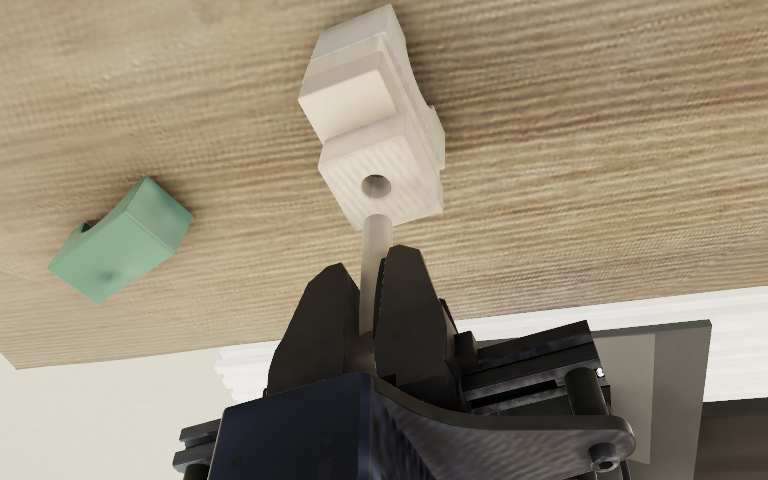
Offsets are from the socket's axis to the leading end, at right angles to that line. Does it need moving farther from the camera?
No.
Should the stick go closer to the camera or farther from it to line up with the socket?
Closer
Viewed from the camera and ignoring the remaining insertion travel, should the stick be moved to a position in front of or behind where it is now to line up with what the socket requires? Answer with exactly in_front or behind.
in_front
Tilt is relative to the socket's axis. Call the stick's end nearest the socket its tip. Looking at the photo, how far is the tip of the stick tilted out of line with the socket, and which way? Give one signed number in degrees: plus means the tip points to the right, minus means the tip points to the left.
-4°
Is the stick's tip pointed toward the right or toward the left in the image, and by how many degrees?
Toward the left, 4°
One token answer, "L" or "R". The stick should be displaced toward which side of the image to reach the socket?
L
